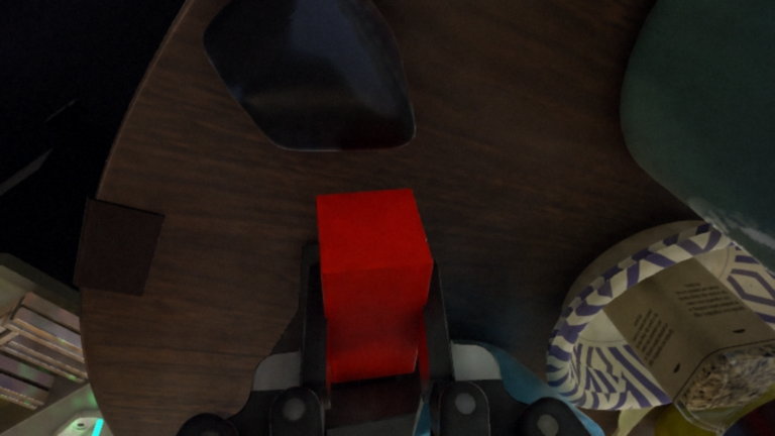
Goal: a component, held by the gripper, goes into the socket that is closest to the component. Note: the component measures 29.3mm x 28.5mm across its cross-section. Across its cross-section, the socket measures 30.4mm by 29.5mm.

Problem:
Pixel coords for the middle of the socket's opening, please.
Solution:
(355, 348)
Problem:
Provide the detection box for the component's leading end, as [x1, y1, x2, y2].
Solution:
[325, 302, 414, 384]
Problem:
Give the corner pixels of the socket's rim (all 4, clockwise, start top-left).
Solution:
(311, 320), (386, 311), (403, 379), (317, 392)
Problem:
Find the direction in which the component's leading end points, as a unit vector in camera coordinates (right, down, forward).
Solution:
[-0.04, 0.71, 0.70]
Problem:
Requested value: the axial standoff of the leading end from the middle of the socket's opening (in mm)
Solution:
5.0 mm
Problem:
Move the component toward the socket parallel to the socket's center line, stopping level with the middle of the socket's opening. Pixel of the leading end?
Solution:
(367, 349)
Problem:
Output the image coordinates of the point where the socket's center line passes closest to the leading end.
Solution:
(355, 340)
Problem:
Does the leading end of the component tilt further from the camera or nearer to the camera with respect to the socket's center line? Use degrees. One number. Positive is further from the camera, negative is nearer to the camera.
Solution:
6
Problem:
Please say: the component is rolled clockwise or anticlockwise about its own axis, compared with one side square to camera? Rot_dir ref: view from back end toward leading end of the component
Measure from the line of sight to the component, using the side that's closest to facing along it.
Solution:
anticlockwise
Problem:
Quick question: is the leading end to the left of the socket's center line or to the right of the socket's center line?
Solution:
right
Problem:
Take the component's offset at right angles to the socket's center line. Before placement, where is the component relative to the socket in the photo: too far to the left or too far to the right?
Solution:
It's too far to the right.
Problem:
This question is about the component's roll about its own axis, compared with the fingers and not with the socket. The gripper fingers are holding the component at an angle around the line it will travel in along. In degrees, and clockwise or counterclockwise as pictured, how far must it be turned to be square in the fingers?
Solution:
6 degrees, clockwise
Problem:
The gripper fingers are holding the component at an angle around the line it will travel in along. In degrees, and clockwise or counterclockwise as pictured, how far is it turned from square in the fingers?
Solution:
6 degrees, counterclockwise
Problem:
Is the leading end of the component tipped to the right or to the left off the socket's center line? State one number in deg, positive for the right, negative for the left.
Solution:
1
